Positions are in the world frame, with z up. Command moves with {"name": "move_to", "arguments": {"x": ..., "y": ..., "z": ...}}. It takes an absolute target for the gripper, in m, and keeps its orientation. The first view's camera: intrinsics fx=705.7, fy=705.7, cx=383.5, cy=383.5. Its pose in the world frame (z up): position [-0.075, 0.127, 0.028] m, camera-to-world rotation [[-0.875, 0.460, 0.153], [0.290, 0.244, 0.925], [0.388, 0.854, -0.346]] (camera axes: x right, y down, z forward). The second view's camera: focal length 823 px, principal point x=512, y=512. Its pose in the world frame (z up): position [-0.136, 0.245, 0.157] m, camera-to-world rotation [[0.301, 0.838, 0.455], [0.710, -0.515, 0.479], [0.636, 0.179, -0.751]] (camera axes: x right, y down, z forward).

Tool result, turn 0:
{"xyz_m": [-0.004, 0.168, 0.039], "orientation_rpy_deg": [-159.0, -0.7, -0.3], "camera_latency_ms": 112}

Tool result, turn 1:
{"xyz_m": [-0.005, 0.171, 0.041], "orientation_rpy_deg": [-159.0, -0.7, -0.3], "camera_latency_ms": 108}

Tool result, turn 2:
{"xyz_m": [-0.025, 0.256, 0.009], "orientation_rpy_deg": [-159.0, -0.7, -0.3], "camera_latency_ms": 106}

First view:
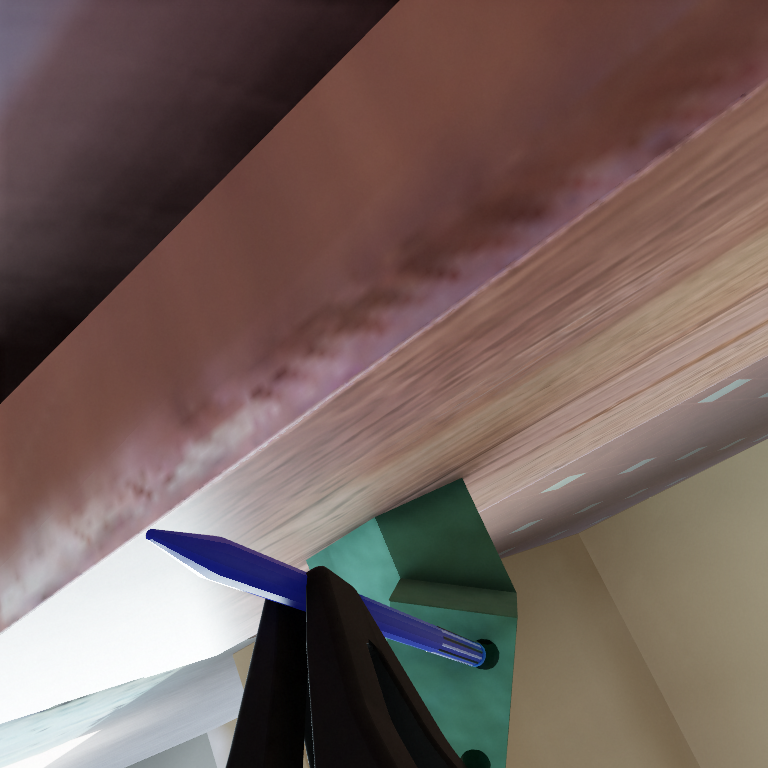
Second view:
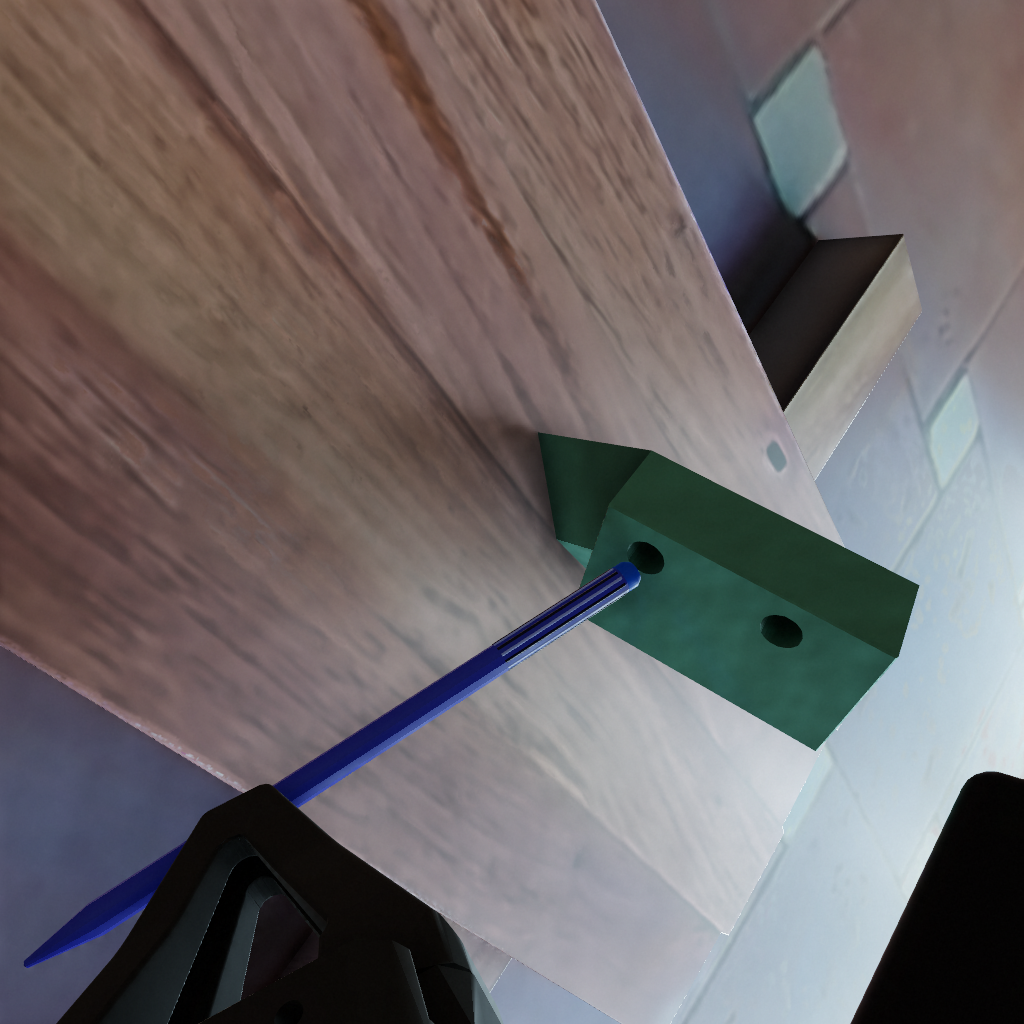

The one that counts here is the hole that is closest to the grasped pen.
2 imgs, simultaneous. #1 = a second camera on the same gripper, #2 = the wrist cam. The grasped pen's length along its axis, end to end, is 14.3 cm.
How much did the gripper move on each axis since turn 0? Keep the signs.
[-0.021, 0.088, -0.030]
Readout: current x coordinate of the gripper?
-0.025
